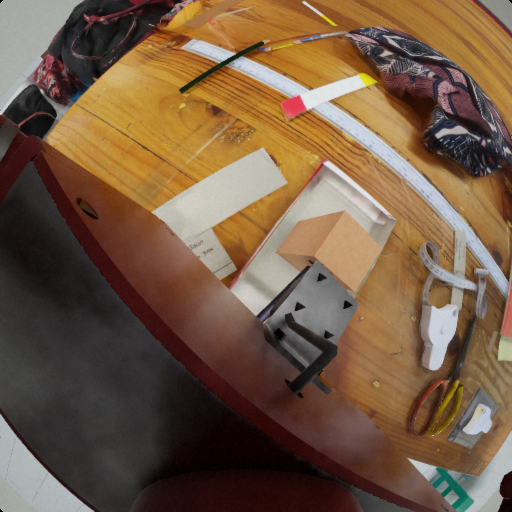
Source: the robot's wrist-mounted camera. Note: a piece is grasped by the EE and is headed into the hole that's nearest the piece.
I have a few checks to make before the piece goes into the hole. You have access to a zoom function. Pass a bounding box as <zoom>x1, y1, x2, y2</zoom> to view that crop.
<zoom>260, 230, 360, 330</zoom>
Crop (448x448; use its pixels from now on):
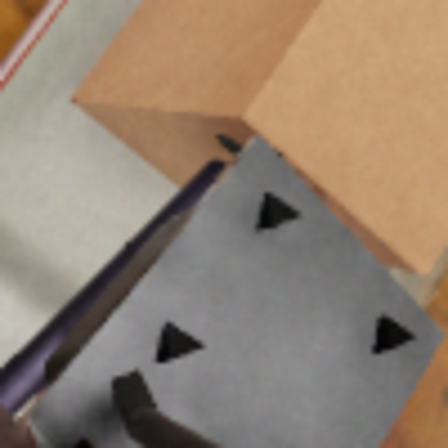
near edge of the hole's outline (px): (245,148)
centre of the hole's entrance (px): (242,153)
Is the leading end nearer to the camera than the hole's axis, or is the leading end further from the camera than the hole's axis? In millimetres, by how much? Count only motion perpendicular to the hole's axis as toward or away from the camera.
Unclear from this view: somewhere between 5 mm nearer and 10 mm further. I'd look again from closer, or from another side.
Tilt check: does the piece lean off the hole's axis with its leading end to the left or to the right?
right
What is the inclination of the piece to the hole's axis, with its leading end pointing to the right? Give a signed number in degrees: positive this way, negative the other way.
8
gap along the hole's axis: 3 mm
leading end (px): (228,169)
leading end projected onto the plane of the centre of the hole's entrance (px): (239,154)
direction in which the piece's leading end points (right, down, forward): [0.71, -0.70, 0.05]
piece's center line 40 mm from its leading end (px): (53,347)
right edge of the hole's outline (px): (265,169)
